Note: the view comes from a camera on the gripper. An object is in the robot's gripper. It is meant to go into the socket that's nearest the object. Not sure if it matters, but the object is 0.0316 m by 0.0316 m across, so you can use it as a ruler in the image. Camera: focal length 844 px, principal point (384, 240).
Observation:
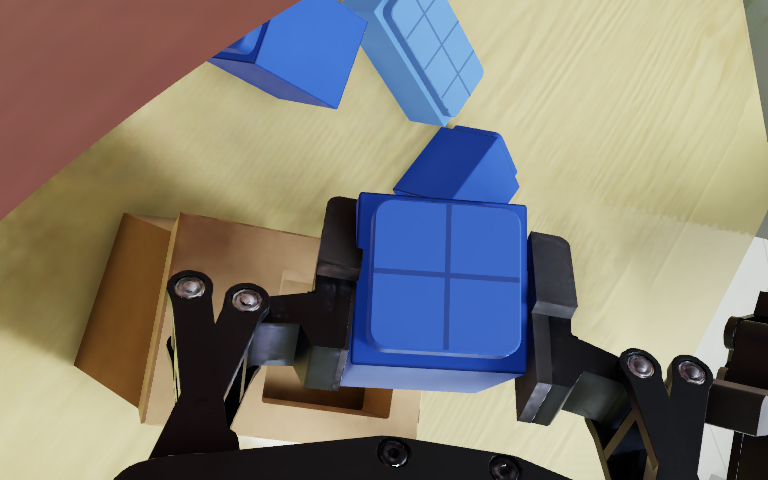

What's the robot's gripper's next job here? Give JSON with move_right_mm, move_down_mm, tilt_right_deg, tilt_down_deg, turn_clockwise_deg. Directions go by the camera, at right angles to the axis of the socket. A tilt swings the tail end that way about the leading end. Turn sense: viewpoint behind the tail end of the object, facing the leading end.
{"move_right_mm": -8.4, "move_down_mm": 6.4, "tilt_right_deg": 10, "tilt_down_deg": 9, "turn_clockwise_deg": 4}

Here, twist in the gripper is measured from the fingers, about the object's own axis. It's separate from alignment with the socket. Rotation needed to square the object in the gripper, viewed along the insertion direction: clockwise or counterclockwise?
Clockwise

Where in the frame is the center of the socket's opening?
(336, 345)

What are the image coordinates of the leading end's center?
(409, 317)

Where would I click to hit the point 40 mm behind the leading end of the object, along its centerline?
(444, 279)

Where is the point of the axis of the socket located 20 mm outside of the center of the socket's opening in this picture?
(356, 346)

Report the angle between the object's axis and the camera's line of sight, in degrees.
13°

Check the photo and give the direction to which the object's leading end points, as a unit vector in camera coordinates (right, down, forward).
[-0.12, 0.26, 0.96]

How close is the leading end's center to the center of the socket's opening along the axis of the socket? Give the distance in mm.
Hard to tell from nearly end-on: roughly 25 to 47 mm. A look from the side would help.

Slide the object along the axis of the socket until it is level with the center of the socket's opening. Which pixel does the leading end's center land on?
(368, 320)

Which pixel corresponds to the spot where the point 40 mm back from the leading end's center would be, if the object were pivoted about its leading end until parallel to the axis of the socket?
(481, 313)
